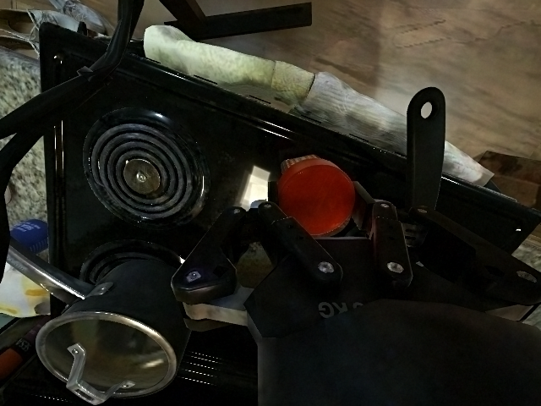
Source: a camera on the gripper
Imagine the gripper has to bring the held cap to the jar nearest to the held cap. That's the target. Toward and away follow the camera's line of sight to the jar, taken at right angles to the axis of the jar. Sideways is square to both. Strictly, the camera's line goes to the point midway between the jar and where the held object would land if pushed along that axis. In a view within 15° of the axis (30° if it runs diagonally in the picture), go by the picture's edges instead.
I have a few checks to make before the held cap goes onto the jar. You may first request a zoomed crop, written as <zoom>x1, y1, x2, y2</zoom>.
<zoom>210, 100, 390, 280</zoom>
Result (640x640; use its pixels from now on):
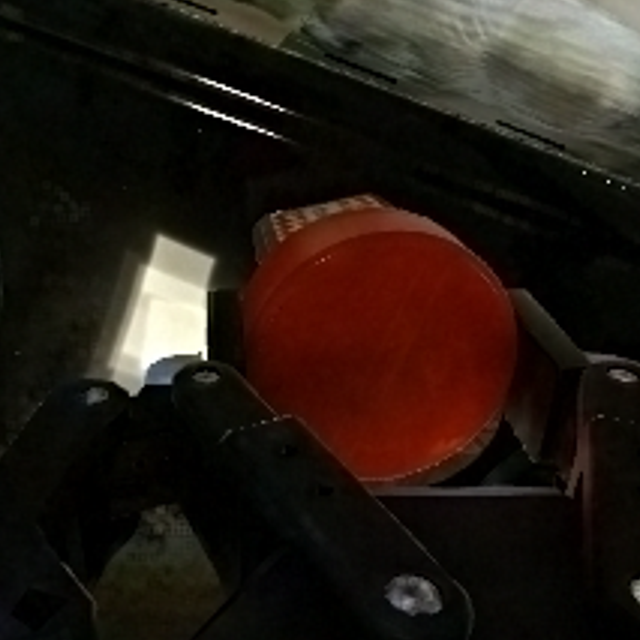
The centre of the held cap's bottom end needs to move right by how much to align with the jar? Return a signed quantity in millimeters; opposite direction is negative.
0
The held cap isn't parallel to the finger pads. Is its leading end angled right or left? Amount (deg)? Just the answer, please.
Left, 3°
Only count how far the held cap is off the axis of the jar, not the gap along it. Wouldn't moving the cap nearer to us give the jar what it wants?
No
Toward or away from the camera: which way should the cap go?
Away from the camera
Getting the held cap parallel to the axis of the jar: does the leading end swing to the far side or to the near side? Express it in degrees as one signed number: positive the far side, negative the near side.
5
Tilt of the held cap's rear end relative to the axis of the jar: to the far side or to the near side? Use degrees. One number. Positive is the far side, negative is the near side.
5
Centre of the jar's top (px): [404, 402]
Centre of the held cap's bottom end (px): [360, 328]
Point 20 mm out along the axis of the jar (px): [424, 438]
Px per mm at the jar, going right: 4.1
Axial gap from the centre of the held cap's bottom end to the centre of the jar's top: 8 mm
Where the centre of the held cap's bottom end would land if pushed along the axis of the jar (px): [354, 318]
